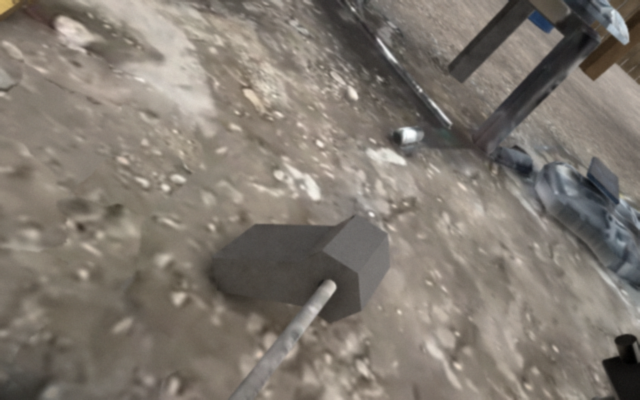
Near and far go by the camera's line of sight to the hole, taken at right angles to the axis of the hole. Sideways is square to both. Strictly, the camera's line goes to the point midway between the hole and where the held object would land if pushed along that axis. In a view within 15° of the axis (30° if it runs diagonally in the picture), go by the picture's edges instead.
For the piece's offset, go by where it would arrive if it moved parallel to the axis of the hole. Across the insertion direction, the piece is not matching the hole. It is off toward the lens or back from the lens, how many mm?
Toward the lens, 5.2 mm.

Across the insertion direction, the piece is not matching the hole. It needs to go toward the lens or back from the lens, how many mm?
Back from the lens, 5.2 mm.
